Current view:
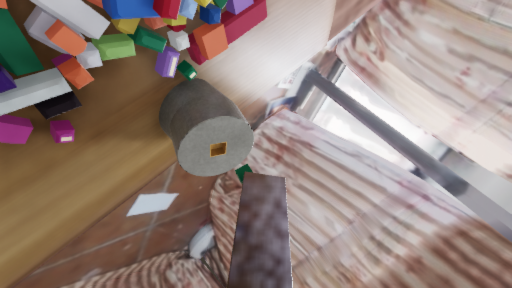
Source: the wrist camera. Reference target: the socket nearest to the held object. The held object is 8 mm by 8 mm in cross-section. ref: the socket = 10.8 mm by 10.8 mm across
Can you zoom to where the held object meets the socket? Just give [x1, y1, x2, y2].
[180, 90, 290, 200]
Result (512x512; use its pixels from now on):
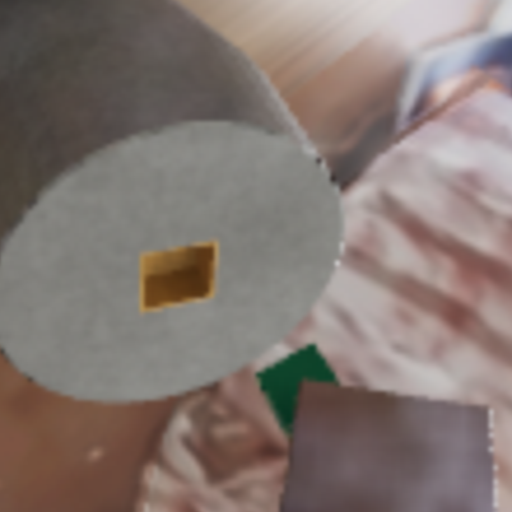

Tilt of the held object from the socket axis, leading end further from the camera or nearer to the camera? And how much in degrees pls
Can't tell exactly from this view: probably between 4° nearer and 24° further. I'd look again from closer, or from another side.

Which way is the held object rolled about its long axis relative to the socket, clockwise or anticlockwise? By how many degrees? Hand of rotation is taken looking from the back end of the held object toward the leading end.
Unclear from this view: probably between 3° anticlockwise and 33° anticlockwise. I'd look again from closer, or from another side.

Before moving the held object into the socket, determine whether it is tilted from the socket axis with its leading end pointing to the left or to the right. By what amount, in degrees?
Unclear from this view: somewhere between 21° left and 7° right. A closer look or another angle would help.

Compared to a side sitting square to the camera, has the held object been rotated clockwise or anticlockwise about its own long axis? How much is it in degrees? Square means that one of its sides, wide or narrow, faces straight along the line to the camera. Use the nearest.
Can't tell exactly from this view: somewhere between 29° clockwise and 1° anticlockwise. A closer look or another angle would help.

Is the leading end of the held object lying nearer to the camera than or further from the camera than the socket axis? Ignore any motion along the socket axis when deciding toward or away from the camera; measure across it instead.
nearer

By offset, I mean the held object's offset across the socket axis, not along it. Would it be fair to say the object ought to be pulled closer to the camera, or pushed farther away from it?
pushed
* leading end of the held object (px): (291, 376)
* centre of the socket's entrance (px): (178, 276)
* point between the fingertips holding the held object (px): (379, 478)
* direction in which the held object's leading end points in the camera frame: [-0.47, -0.61, 0.64]
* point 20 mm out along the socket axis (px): (223, 373)
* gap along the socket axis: 33.4 mm
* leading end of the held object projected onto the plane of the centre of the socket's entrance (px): (202, 207)
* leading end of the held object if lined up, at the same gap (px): (258, 448)
